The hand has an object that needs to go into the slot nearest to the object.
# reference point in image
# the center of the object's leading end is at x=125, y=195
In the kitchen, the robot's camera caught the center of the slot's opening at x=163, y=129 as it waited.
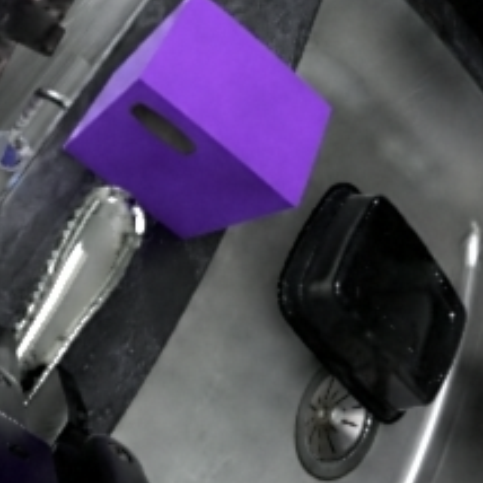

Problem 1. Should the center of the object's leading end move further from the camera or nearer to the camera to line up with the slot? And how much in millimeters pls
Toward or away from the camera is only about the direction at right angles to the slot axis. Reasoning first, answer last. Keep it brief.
Leading end at x=125, y=195, slot at x=163, y=129
Gap along the axis ≈ 25.3 mm
Pushed straight in, it lands at x=164, y=129
Its miss has a component of 0.4 px nearer to the camera
Scale that way ≈ 1.76 px/mm
Offset = 0.4 / 1.76 = 0.2 mm
=> Further, 0.2 mm

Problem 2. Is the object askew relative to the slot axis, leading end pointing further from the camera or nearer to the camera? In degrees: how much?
Further, 6°
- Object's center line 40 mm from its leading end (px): x=52, y=316
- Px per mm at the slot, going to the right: 3.3
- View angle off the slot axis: 58°
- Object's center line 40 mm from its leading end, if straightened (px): x=48, y=317
